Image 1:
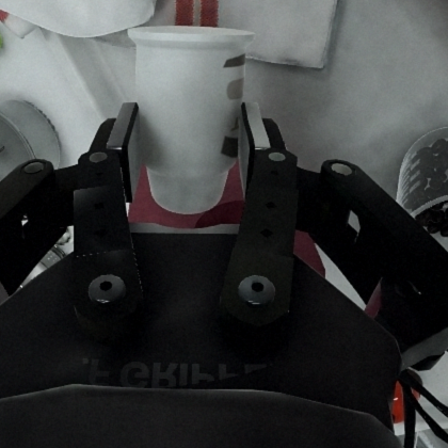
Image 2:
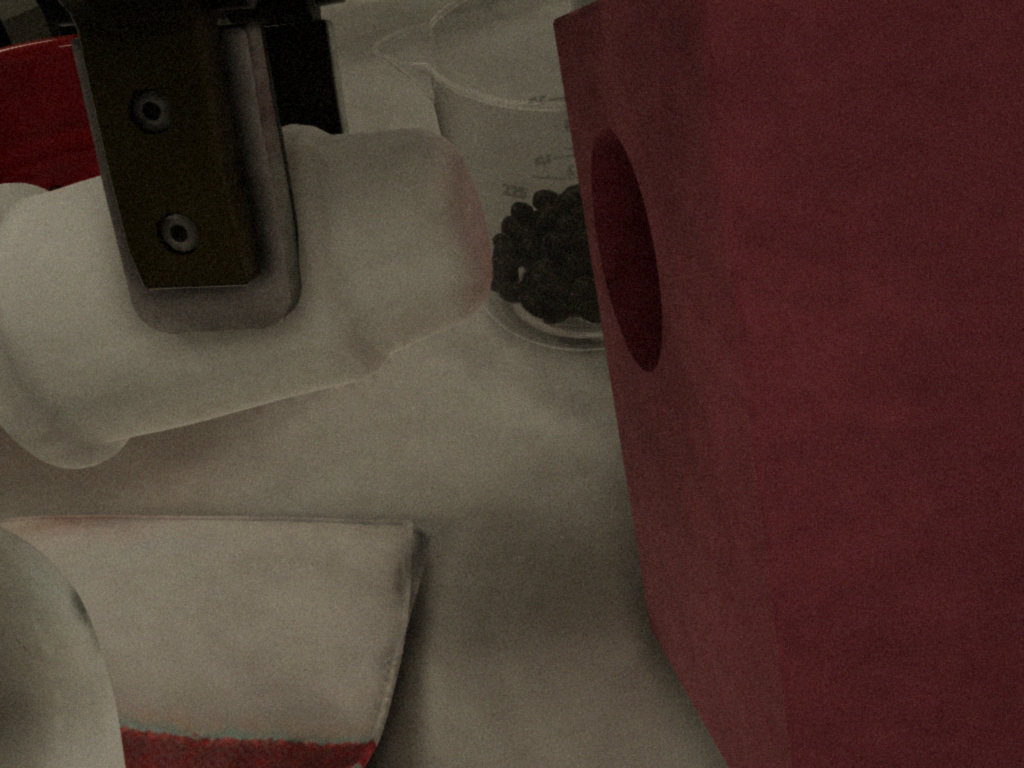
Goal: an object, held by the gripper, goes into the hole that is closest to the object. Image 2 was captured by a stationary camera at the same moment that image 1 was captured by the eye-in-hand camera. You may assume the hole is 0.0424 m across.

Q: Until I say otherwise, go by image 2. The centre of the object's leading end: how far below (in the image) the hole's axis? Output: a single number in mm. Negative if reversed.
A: -10

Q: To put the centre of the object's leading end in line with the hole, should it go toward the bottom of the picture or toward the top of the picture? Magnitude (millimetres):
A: 10 mm down

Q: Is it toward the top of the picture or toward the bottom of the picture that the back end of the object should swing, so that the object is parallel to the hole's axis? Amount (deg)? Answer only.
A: 3 degrees up

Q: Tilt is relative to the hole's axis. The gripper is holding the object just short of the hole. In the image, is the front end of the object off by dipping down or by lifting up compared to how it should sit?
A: up

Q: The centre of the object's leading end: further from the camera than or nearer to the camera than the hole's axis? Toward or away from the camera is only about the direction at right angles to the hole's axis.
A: Nearer

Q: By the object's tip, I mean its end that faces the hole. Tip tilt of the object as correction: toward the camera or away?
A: As correction, the tip should be tilted 14° away from the camera.

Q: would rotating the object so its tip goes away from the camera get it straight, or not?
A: yes
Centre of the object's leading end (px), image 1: [186, 203]
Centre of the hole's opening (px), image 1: [237, 224]
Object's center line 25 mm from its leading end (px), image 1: [188, 146]
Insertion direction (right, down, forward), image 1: [0.23, 0.81, 0.53]
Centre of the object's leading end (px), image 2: [475, 216]
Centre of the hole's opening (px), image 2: [623, 251]
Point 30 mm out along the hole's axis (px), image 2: [453, 286]
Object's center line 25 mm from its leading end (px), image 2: [318, 257]
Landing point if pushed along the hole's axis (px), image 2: [643, 182]
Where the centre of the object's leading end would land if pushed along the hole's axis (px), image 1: [197, 249]

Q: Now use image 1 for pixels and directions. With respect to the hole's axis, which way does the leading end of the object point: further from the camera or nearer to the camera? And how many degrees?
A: 5 degrees nearer

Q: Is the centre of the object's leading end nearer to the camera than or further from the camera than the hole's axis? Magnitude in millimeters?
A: 13 mm nearer

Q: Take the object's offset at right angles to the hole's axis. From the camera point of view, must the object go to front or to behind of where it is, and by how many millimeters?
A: To behind, 13 mm
